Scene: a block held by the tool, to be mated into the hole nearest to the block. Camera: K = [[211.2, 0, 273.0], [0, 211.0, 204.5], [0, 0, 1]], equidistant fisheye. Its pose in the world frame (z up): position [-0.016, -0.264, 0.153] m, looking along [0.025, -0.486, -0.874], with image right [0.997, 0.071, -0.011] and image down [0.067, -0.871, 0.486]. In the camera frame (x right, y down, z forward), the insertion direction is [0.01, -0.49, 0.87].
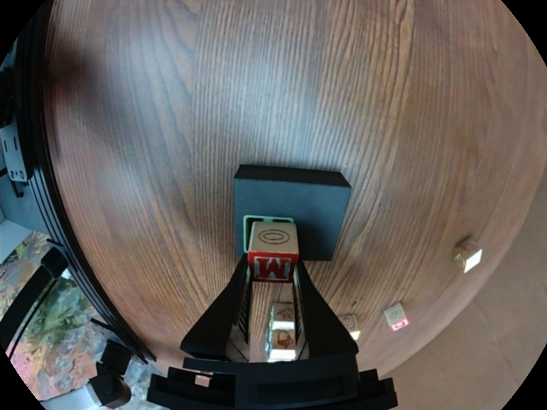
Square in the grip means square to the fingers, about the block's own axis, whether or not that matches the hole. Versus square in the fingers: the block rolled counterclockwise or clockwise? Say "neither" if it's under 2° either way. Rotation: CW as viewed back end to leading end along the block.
Clockwise
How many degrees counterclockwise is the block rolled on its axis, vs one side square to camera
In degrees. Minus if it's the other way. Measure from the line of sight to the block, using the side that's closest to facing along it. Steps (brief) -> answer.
Across its leading end, its midline runs from (253, 236) to (294, 238)
Square to the camera, that would run from (253, 237) to (294, 238)
So it's rolled about 1° clockwise
Answer: -1
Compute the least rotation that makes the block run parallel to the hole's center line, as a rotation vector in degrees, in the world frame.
[-4, 0, 0]
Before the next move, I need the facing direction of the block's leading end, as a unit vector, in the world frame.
[0.01, 0.06, -1.00]
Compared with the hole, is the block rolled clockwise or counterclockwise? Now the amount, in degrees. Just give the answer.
Counterclockwise, 1°
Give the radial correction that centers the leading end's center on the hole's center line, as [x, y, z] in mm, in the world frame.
[-4.5, -0.3, 0.0]
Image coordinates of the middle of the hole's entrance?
(267, 236)
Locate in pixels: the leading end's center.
(273, 237)
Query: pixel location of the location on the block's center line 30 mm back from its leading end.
(272, 269)
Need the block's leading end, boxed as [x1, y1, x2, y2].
[252, 220, 296, 252]
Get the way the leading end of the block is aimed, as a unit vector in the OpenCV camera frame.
[0.02, -0.54, 0.84]
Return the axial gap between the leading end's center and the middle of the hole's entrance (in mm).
1.2 mm
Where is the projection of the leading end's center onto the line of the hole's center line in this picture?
(267, 237)
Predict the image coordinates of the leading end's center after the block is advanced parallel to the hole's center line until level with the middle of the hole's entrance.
(273, 236)
